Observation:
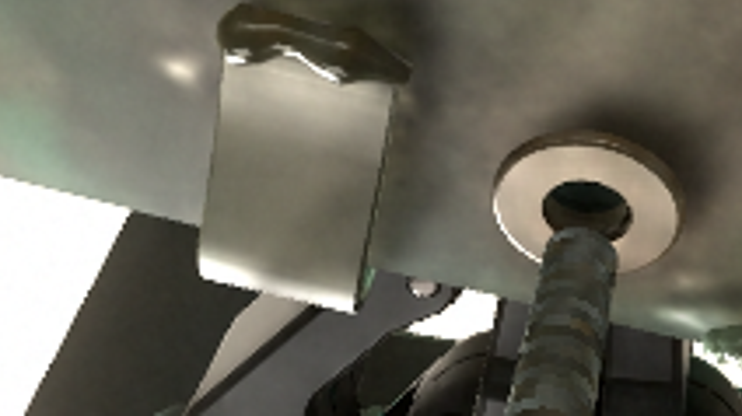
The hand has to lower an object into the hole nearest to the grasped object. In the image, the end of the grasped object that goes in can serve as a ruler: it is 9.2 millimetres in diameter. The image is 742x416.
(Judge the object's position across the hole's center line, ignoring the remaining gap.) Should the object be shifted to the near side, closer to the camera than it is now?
Yes

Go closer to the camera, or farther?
Closer.

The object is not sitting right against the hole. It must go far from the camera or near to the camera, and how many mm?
Near to the camera, by 2.2 mm.

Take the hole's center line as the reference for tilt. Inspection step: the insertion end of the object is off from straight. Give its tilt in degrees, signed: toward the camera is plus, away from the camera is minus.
-9.8°

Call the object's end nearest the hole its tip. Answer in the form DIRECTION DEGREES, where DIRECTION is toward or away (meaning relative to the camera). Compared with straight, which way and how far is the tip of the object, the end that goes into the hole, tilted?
away 9.8

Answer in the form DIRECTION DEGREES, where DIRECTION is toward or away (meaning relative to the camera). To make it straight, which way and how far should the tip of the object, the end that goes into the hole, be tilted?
toward 9.8
